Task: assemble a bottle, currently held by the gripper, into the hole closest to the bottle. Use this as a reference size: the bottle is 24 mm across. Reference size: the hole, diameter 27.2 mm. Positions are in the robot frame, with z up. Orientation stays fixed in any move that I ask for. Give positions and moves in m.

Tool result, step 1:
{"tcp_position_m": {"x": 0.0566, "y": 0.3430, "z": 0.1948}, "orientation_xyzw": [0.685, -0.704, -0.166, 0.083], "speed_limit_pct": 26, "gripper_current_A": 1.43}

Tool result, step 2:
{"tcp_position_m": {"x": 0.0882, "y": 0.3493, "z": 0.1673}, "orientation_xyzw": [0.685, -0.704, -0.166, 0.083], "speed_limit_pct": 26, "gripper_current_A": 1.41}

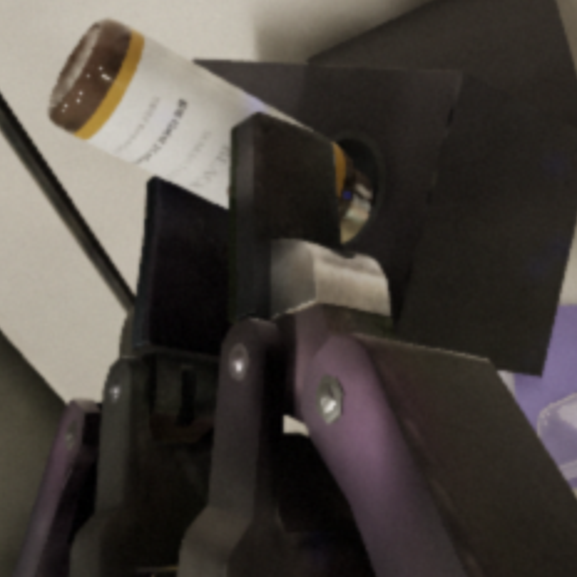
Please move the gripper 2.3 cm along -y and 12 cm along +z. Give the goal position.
{"x": 0.0882, "y": 0.3263, "z": 0.2873}
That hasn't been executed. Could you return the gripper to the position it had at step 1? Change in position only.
{"x": -0.0316, "y": -0.0063, "z": 0.0275}
